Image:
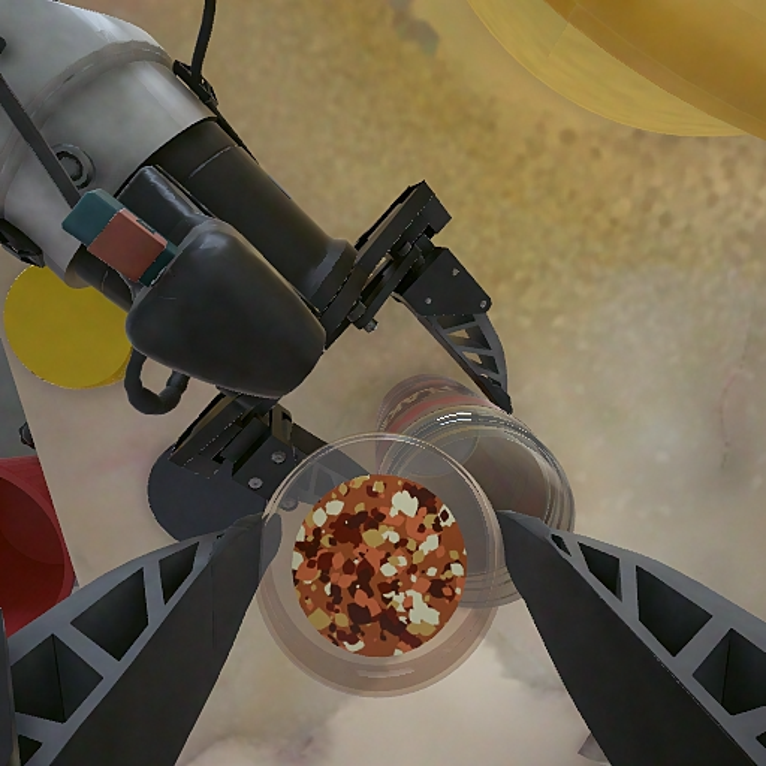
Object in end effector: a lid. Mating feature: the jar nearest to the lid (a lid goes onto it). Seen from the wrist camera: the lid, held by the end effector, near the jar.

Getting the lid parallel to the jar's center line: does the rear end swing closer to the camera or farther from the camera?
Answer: farther

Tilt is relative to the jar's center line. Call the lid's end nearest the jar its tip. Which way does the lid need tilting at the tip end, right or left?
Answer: Right

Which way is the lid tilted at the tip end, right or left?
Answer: Left

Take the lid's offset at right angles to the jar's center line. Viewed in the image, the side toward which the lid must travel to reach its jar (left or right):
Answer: Right

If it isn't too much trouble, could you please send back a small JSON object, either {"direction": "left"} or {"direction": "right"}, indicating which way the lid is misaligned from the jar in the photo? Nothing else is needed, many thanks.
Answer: {"direction": "left"}
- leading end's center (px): [379, 548]
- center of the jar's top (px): [481, 523]
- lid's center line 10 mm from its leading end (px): [379, 560]
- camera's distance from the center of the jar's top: 13.1 cm
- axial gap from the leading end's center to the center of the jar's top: 8.1 mm
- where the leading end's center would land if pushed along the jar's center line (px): [378, 534]
